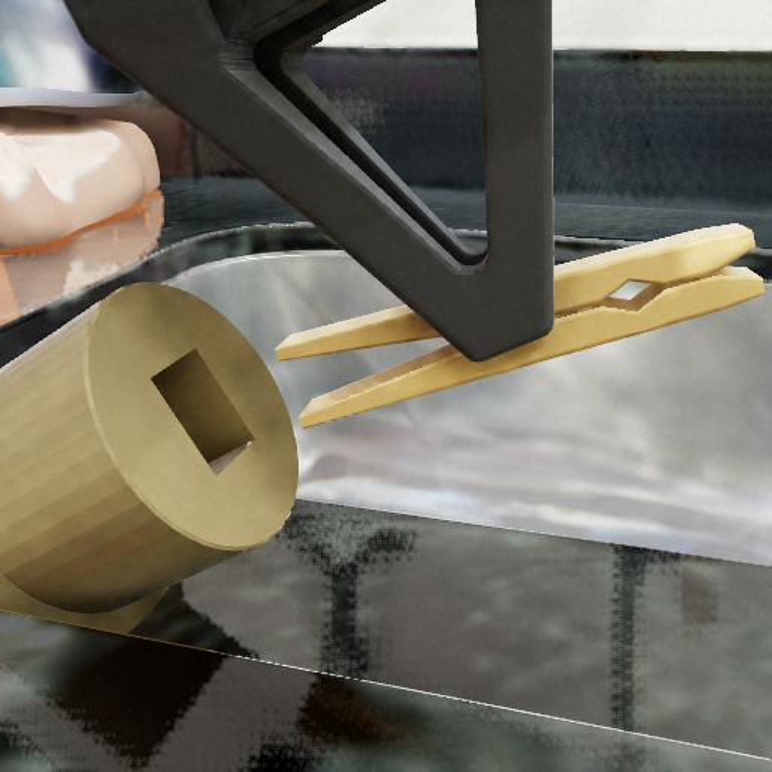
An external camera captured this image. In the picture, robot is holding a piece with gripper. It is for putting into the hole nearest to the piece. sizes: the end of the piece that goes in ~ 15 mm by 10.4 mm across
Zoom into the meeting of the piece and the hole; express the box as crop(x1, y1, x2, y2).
crop(90, 190, 490, 590)
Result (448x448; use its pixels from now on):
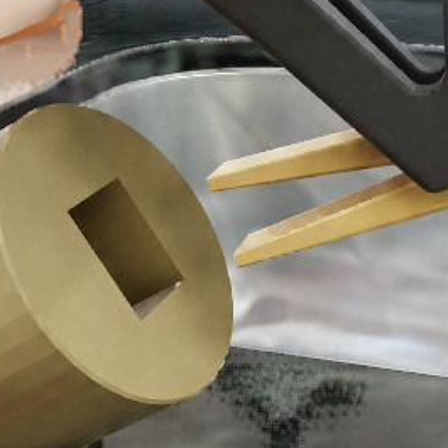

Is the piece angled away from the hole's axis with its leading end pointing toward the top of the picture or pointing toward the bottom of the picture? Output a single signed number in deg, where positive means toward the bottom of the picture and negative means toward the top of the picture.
-13

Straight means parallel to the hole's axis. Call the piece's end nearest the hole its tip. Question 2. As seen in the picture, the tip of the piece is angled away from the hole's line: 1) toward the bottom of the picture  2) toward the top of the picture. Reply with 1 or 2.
2

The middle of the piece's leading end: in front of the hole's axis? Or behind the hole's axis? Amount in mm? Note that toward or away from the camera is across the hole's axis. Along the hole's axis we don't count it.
2.4 mm behind

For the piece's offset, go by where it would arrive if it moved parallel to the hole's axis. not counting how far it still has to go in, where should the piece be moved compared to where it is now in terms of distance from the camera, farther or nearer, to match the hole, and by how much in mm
nearer, 2.4 mm

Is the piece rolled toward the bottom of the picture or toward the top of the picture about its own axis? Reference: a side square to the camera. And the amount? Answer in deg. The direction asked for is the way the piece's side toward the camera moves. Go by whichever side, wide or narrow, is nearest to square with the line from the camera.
12° down

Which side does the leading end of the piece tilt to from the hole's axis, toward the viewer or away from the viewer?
toward

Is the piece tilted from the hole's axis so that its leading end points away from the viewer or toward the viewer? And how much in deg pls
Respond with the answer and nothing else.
11° toward

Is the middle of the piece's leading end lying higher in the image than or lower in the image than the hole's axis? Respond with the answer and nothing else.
lower
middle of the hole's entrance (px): (128, 247)
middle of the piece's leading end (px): (230, 214)
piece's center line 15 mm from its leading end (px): (319, 190)
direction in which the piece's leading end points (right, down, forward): [-0.94, 0.24, 0.23]
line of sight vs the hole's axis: 54°

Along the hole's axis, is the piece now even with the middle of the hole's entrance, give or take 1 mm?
no
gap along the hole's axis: 18.6 mm
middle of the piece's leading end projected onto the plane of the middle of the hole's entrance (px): (146, 260)
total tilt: 17°
